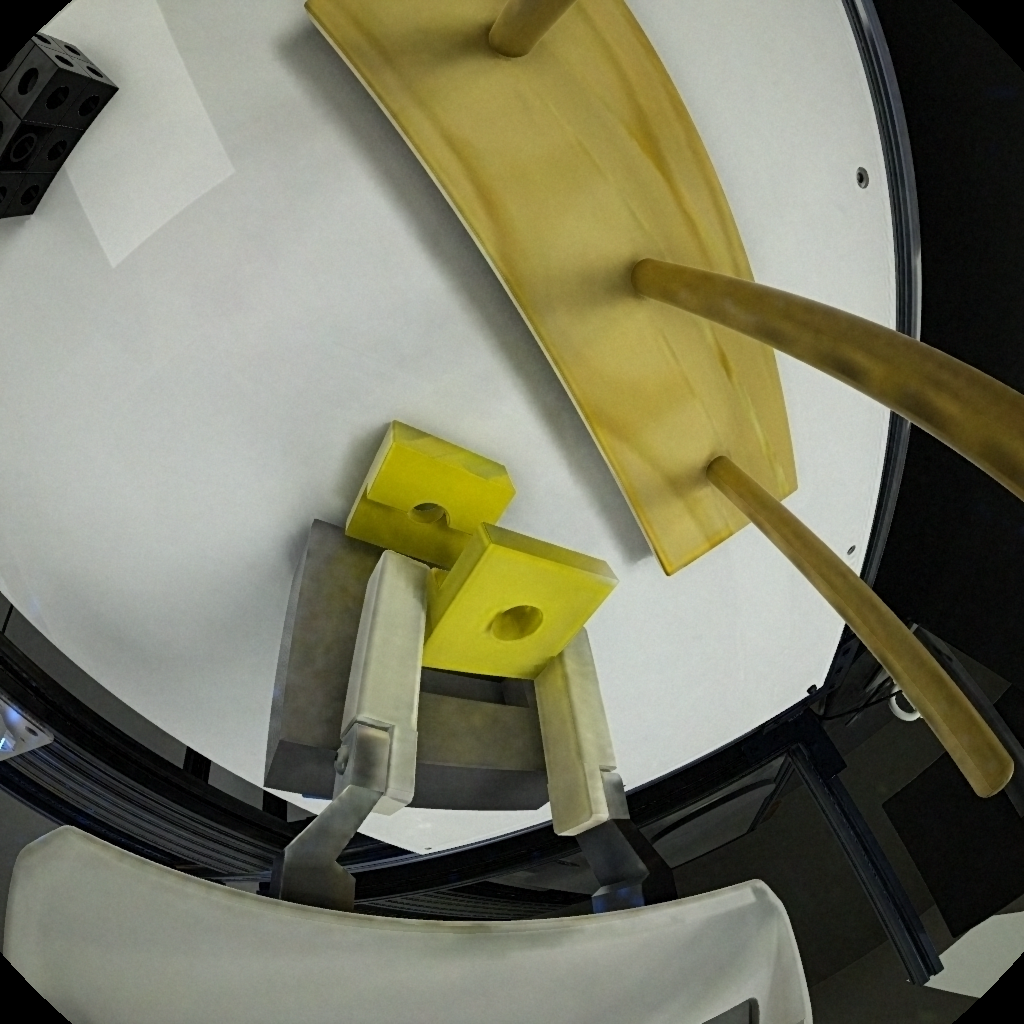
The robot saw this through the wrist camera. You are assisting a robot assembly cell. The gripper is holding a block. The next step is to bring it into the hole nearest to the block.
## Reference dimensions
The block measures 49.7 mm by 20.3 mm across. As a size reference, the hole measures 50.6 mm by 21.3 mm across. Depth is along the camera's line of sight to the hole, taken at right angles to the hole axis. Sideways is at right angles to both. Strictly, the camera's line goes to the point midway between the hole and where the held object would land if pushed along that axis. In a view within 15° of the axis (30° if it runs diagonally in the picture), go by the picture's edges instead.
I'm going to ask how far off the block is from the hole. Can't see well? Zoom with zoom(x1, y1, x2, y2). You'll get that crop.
zoom(330, 510, 580, 760)
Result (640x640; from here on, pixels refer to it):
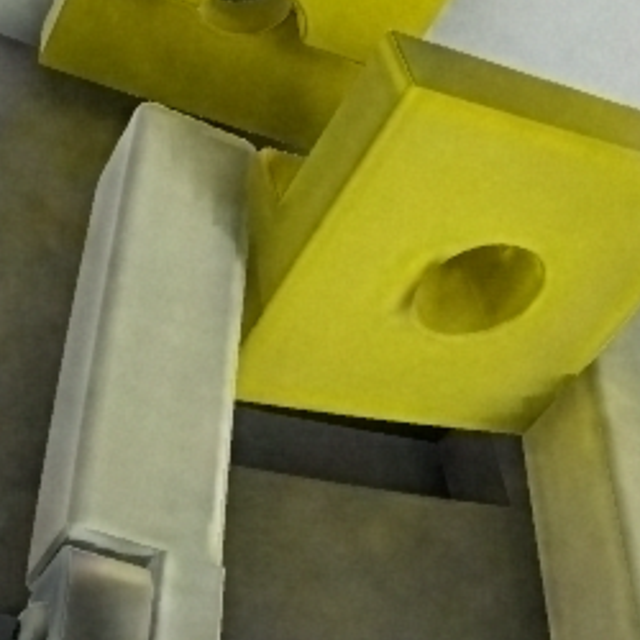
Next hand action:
Turn the block 5° clockwise, as seen from its back end. Move the block 3.5 mm right and 2.6 mm closer to the camera. Then push it straight in.
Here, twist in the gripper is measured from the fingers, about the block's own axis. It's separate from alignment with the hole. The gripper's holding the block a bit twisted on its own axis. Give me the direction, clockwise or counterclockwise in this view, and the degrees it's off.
Counterclockwise, 11°
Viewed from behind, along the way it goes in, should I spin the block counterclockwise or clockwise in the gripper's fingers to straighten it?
clockwise
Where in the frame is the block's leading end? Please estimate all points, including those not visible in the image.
[360, 362]
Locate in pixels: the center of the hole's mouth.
[344, 423]
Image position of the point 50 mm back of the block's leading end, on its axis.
[560, 90]
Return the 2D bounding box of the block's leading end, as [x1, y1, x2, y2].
[184, 277, 526, 436]
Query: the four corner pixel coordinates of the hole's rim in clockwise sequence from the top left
[171, 328], [478, 395], [511, 507], [179, 454]
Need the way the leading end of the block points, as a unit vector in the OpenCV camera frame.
[-0.51, 0.78, 0.37]
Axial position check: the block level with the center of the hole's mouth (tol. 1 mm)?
No
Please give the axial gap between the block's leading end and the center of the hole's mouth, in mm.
8.7 mm
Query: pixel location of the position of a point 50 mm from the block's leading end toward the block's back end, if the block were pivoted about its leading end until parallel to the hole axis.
[559, 95]
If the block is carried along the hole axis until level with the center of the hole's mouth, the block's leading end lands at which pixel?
[332, 399]
